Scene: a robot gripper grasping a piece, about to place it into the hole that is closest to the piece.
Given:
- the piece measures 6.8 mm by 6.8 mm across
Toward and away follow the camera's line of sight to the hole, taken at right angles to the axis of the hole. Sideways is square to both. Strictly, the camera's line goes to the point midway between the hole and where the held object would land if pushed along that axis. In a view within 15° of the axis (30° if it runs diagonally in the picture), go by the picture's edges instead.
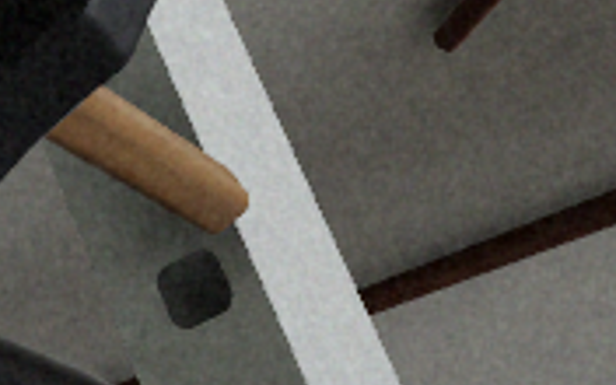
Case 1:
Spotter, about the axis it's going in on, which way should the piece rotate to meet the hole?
Clockwise

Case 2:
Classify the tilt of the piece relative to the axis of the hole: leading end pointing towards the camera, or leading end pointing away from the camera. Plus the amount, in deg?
1° away

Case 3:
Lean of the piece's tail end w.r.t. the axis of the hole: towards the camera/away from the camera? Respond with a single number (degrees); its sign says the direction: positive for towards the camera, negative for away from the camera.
+1

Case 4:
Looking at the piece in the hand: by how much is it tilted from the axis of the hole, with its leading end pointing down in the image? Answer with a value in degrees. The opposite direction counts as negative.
0

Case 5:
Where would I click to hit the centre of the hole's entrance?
(194, 289)

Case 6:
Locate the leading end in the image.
(217, 200)

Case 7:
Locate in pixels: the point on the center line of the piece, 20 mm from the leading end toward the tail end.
(156, 162)

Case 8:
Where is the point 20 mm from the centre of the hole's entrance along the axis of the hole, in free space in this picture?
(129, 254)

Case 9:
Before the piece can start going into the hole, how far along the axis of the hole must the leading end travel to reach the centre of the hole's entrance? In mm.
4 mm

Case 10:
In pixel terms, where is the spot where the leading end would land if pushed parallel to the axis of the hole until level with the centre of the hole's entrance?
(229, 208)

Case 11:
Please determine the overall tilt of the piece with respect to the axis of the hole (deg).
1
